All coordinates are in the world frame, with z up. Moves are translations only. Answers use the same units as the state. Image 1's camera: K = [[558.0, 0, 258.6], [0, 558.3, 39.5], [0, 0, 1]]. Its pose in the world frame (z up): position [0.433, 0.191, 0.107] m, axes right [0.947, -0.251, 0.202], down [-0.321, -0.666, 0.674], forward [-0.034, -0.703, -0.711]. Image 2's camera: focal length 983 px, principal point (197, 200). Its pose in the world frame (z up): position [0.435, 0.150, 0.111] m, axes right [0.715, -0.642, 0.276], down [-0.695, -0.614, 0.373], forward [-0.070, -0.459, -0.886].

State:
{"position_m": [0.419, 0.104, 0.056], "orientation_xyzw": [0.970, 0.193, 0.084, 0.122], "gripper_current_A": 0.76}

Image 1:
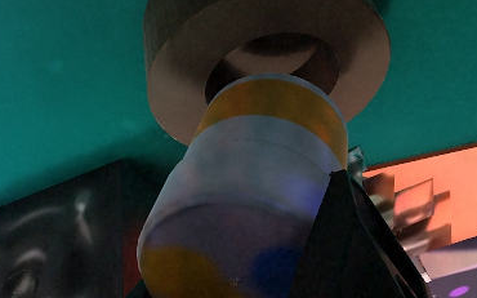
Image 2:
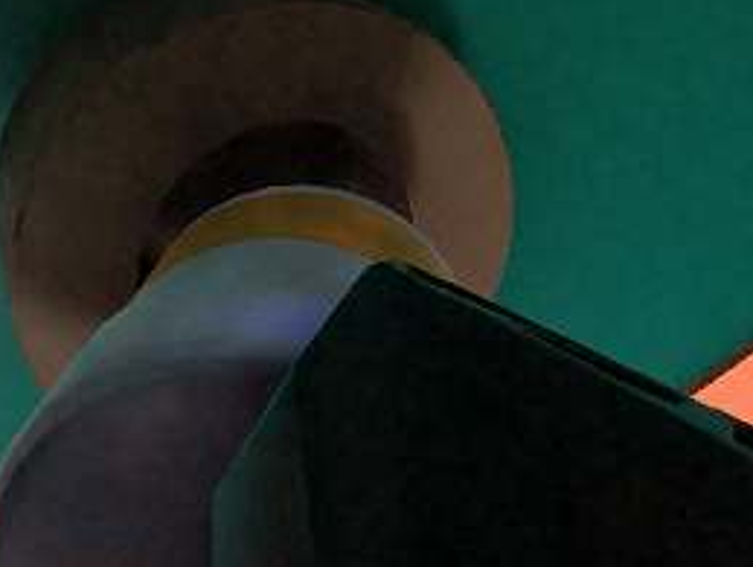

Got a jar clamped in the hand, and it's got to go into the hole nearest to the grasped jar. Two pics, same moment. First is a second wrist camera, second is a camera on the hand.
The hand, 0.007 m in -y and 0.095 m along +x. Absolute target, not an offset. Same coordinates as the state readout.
[0.514, 0.097, 0.056]
